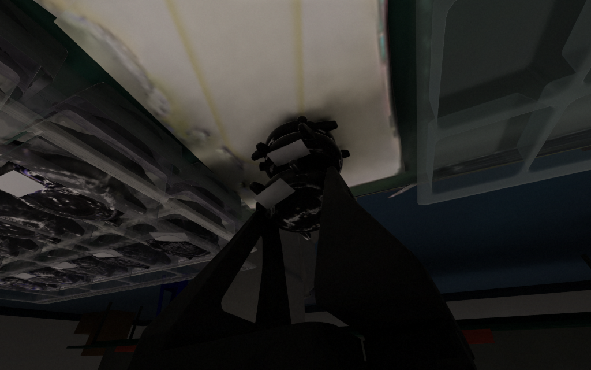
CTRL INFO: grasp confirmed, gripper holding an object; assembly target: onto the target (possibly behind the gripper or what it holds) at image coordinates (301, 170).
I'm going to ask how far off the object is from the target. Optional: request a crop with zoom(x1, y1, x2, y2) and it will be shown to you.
zoom(210, 110, 360, 260)
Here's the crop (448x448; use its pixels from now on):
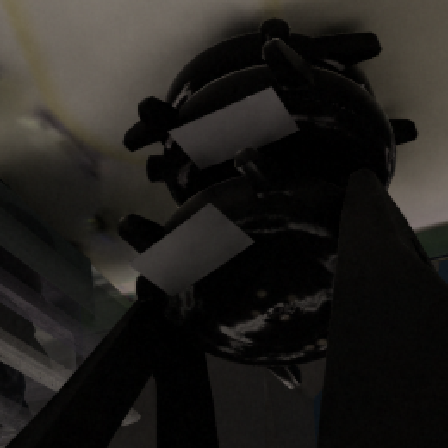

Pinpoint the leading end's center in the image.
(272,259)

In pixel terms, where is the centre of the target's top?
(271,181)

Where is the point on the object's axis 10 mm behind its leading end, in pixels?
(273,297)

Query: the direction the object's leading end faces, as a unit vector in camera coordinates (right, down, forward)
[0.00, -0.66, 0.75]

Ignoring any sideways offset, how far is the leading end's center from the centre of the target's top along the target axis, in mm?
9 mm

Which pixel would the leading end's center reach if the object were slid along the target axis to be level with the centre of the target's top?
(270,222)

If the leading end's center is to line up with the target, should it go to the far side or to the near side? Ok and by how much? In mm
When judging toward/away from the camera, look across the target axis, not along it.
near side, 12 mm

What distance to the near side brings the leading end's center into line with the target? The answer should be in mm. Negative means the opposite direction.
12

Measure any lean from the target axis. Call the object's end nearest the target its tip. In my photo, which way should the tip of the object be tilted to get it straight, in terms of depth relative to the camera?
Toward the camera

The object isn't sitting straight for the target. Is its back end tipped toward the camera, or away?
Toward

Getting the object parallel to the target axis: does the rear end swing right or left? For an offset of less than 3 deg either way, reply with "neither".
neither

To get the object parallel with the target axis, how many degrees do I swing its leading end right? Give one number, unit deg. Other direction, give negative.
-1
